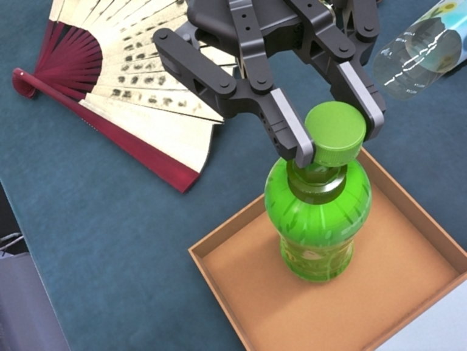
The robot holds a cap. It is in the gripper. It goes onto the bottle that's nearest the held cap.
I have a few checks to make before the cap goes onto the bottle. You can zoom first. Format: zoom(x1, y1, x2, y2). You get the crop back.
zoom(270, 80, 400, 210)
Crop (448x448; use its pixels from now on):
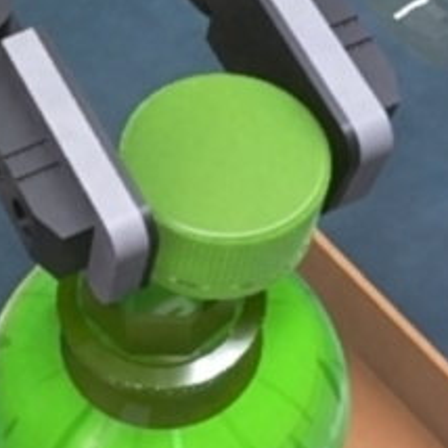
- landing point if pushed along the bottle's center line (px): (209, 223)
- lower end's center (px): (210, 212)
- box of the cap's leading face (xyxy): [110, 131, 313, 299]
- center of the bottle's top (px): (159, 254)

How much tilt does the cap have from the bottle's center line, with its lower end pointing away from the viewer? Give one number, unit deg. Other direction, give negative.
-3

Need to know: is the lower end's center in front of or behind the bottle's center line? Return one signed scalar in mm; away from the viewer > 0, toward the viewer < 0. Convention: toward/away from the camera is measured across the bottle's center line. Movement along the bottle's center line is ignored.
6
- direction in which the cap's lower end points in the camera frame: [0.10, 0.46, 0.88]
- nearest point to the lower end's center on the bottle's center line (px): (159, 244)
